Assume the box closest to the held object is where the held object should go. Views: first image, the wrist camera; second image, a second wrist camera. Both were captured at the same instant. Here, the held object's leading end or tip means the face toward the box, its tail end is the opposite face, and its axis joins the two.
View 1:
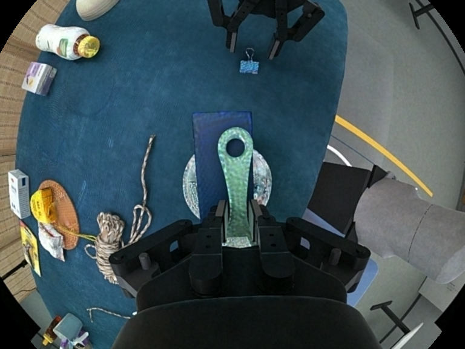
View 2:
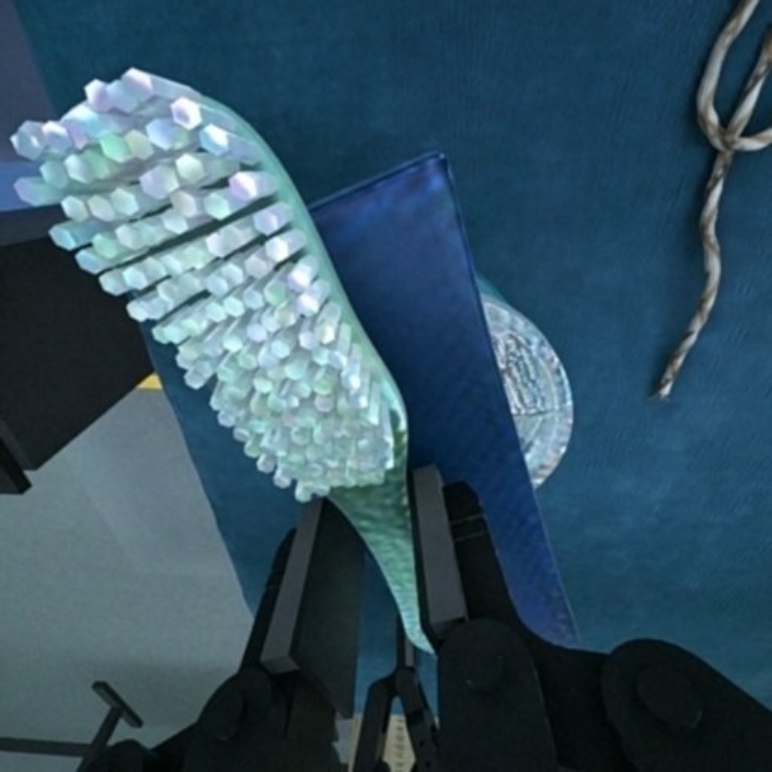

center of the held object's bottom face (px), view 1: x=237, y=218
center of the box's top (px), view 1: x=225, y=197
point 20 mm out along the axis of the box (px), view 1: x=226, y=204
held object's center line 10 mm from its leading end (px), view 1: x=238, y=222
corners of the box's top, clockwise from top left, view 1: x=191, y=112, x=251, y=109, x=255, y=264, x=205, y=268
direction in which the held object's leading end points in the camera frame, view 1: [-0.04, -0.13, 0.99]
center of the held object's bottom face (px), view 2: x=373, y=485
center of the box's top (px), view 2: x=436, y=515
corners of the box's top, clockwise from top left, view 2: x=169, y=277, x=442, y=149, x=582, y=644, x=434, y=661
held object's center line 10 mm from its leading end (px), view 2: x=370, y=521
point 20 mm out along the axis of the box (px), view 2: x=441, y=589
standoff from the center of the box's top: 4.1 mm
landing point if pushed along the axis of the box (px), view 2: x=374, y=473
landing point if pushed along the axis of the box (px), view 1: x=237, y=217
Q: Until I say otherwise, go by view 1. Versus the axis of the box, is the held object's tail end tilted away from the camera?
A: no
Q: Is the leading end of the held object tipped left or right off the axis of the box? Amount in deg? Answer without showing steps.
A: 1° right
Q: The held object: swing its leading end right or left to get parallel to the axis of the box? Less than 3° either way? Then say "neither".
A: neither
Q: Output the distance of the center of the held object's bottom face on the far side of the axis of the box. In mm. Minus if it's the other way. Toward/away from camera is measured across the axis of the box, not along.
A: 20.6
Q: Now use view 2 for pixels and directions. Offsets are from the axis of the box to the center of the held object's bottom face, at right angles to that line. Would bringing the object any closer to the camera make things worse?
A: Yes
